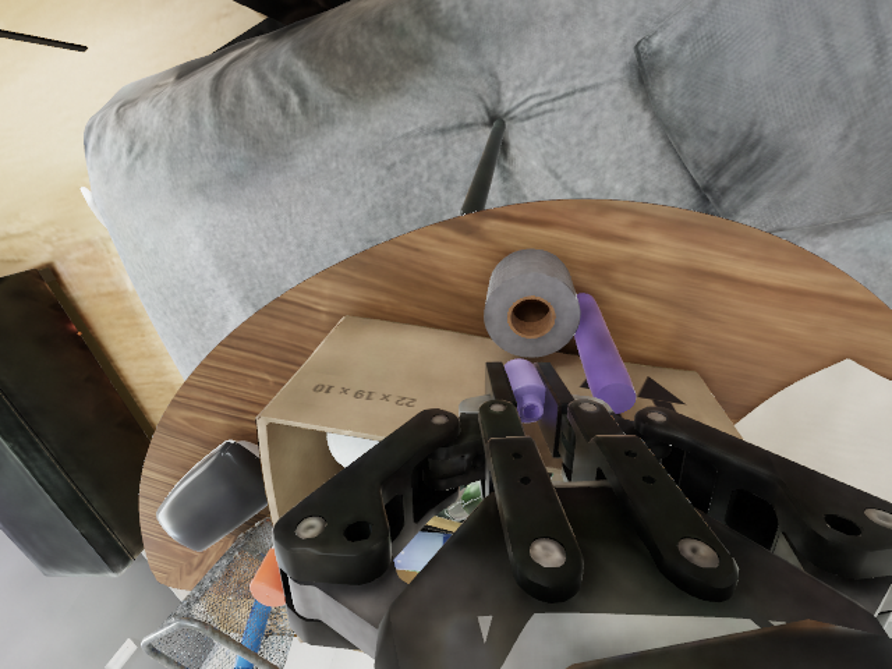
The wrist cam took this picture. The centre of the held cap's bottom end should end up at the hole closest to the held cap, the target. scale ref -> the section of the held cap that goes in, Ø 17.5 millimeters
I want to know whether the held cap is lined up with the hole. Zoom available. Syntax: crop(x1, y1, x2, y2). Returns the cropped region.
crop(420, 270, 600, 450)
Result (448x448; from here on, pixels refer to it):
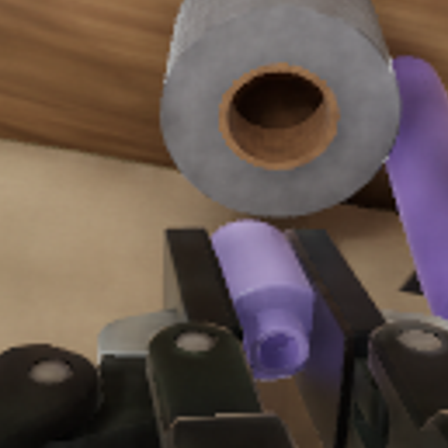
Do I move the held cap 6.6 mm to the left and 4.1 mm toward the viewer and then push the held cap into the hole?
Not yet. That move goes the wrong way. Tilt the held cap's back end 10 deg to the left, pivoting on its leading end. Shift the held cap 6.6 mm to the right and 4.1 mm toward the viewer. Then push it straight in.
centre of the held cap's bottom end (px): (244, 259)
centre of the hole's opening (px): (278, 118)
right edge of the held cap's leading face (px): (291, 254)
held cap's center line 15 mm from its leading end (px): (261, 310)
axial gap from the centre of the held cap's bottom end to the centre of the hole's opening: 45.6 mm
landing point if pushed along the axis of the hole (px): (246, 136)
